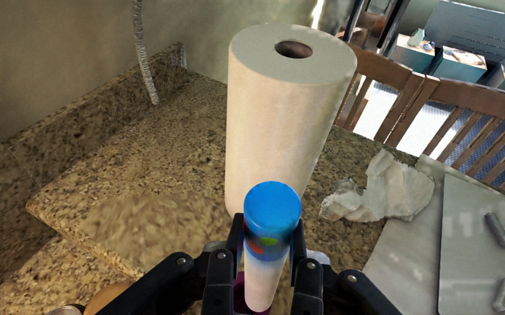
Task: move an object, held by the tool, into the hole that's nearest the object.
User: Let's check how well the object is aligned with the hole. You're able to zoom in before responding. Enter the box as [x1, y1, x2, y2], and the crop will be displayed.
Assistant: [210, 205, 320, 315]
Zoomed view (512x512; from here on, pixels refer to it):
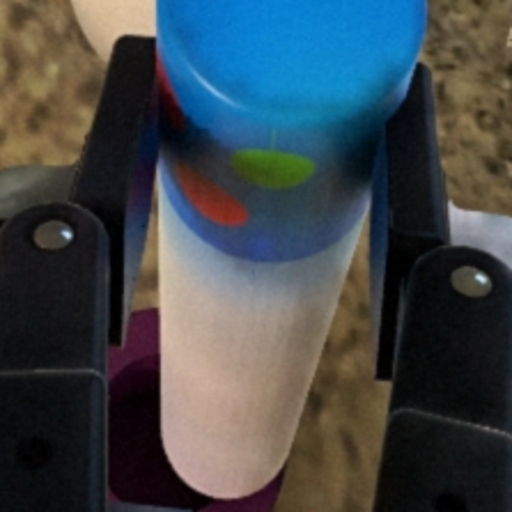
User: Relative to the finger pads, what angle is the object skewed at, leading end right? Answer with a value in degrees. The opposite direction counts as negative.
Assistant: -1
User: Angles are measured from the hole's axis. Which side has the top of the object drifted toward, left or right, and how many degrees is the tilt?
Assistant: Left, 6°
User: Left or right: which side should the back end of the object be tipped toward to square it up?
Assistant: Right
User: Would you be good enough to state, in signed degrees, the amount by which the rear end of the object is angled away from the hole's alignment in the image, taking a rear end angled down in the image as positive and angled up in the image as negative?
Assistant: +2°
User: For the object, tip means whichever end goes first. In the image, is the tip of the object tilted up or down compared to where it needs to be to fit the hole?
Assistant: up
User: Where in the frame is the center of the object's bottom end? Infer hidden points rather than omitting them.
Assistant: (226, 425)
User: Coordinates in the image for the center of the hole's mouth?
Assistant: (168, 432)
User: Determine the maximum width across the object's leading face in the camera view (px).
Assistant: 145 px
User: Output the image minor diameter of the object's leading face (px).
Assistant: 130 px
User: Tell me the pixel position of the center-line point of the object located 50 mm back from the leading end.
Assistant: (231, 372)
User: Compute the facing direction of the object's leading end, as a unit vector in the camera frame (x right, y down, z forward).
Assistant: [0.00, 0.65, 0.76]
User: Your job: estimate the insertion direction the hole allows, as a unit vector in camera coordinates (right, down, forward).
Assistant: [-0.10, 0.67, 0.74]
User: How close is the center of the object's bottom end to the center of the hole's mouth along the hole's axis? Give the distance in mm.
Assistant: Unclear from nearly end-on: roughly 0 to 14 mm. A look from the side would settle it.
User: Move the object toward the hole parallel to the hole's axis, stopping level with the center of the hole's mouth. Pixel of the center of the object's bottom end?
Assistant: (223, 433)
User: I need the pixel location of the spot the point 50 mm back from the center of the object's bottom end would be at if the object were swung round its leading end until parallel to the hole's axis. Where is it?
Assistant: (252, 365)
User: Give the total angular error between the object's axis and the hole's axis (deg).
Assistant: 6°
